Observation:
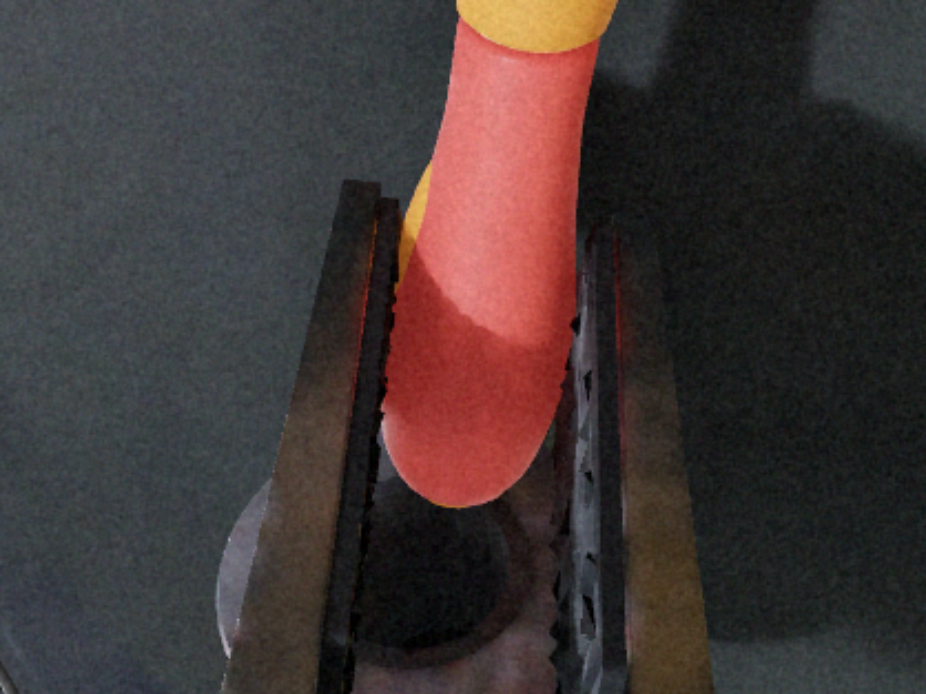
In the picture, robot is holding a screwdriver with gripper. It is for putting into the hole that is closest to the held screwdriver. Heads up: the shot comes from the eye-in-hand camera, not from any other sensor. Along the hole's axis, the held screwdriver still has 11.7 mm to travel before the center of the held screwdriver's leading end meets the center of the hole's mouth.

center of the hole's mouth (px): x=413, y=565
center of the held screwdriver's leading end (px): x=449, y=490
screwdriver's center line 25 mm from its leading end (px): x=476, y=334
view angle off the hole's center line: 36°
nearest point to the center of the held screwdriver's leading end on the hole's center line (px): x=401, y=509
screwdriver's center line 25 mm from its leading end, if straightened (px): x=426, y=348
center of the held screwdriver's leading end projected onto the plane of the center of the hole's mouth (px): x=459, y=547
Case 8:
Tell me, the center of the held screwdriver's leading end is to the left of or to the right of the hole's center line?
right
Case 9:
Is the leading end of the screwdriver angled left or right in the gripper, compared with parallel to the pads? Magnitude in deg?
0°
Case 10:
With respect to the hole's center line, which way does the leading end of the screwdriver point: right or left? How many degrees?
13° left
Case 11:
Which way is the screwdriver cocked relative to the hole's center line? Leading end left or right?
left
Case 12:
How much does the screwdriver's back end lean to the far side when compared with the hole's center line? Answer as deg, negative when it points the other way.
+3
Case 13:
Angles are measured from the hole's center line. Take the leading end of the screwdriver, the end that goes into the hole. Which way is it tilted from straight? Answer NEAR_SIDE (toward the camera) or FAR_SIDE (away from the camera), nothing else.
NEAR_SIDE
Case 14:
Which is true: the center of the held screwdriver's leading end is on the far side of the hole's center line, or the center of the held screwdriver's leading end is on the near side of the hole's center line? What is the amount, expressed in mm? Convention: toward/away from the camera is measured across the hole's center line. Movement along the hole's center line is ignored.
1.4 mm to the far side
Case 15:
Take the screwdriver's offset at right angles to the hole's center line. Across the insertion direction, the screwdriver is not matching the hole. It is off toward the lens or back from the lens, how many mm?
Back from the lens, 1.4 mm.
